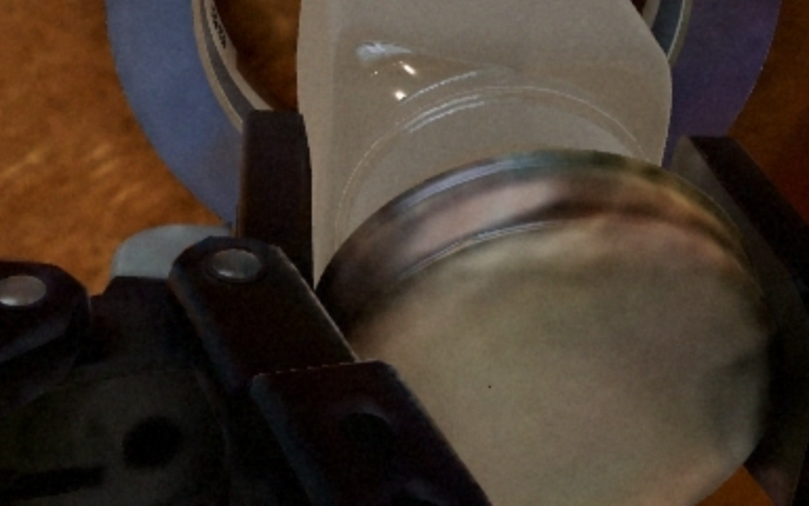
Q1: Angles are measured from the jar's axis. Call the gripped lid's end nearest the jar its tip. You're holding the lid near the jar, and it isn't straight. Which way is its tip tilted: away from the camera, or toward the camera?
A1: toward
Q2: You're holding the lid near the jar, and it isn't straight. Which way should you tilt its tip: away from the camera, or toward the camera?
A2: away
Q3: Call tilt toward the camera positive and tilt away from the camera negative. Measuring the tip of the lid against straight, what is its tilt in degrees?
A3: +9°
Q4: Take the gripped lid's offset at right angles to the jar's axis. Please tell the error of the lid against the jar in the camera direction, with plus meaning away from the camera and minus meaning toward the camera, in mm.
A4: -5 mm
